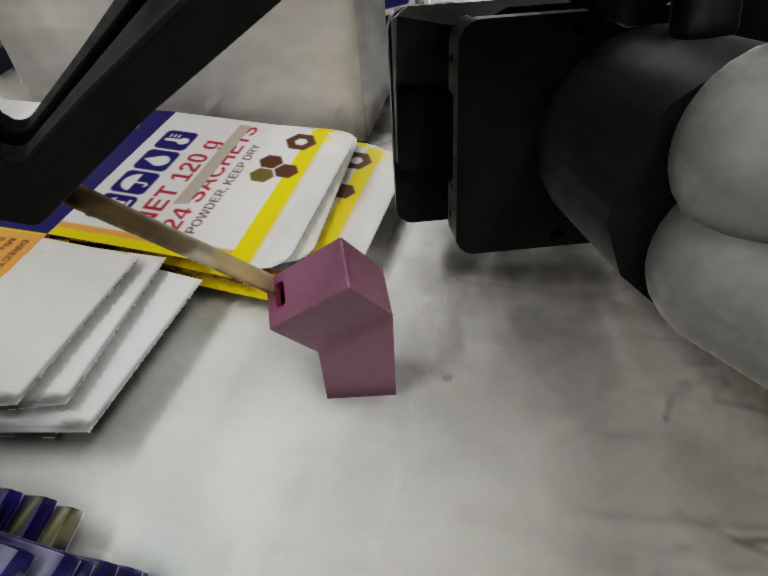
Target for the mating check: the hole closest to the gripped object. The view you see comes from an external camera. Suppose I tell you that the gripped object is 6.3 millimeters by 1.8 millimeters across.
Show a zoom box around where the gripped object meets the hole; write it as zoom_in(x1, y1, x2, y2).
zoom_in(190, 230, 300, 340)
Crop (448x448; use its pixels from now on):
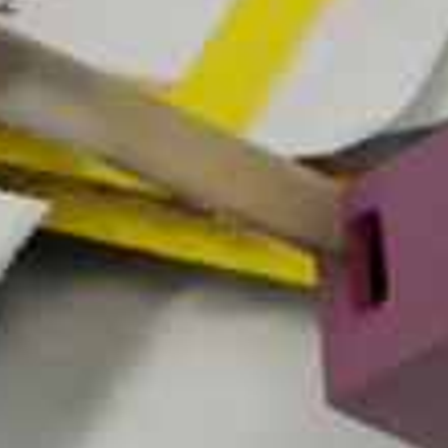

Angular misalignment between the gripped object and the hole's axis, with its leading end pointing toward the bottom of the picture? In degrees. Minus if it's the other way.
-3.8

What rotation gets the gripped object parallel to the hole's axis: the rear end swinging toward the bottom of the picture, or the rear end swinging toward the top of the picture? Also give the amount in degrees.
Up, 3.8 deg

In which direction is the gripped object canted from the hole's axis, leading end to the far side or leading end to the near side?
Near side

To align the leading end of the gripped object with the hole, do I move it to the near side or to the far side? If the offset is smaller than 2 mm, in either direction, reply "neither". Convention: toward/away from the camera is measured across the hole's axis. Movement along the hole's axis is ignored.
Near side

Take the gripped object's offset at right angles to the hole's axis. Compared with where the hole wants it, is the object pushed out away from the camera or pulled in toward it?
Pushed out

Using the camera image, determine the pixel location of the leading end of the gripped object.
(333, 222)

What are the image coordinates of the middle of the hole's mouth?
(366, 261)

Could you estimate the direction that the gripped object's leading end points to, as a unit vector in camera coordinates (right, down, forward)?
[0.63, 0.35, 0.69]

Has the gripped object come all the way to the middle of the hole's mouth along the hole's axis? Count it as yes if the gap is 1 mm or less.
Yes

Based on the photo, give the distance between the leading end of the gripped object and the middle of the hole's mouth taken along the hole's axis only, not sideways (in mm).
1 mm

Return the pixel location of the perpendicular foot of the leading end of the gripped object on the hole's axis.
(358, 257)

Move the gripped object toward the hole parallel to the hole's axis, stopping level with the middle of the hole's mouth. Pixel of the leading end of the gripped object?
(341, 227)

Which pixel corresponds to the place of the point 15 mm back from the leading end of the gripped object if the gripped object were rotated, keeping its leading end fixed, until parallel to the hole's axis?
(161, 127)

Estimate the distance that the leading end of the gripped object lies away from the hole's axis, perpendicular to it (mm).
4 mm
